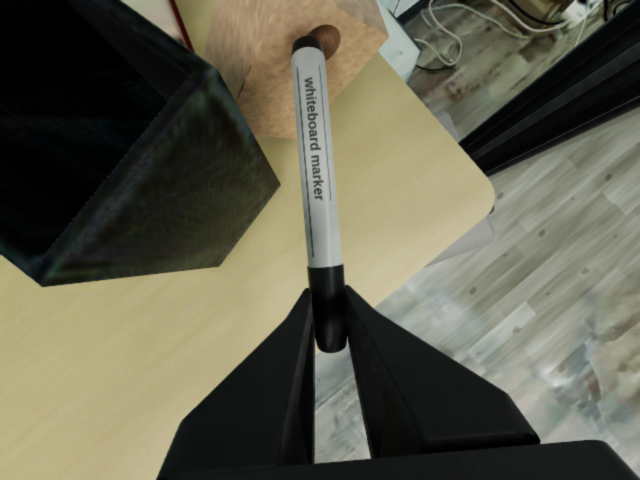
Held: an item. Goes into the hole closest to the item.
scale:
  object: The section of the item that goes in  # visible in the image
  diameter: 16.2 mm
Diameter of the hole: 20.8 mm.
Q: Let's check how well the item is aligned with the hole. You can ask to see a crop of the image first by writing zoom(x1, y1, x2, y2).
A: zoom(200, 0, 450, 250)
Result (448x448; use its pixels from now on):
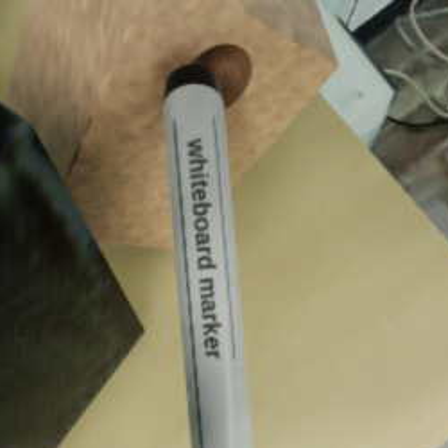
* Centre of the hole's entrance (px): [216, 82]
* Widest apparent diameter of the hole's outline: 81 px
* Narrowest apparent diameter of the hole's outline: 59 px
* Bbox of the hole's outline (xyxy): [181, 43, 252, 114]
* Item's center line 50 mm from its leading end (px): [207, 272]
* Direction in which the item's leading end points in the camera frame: [-0.08, -1.00, 0.00]
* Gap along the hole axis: 4.3 mm
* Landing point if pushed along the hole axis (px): [186, 70]
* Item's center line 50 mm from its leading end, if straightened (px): [249, 258]
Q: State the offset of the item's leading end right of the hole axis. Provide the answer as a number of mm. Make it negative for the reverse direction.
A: -6.6
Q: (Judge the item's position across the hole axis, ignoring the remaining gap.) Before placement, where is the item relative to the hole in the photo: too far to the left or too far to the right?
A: It's too far to the left.
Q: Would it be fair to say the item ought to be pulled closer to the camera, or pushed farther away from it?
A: pushed
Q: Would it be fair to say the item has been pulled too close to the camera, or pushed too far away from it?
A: pulled
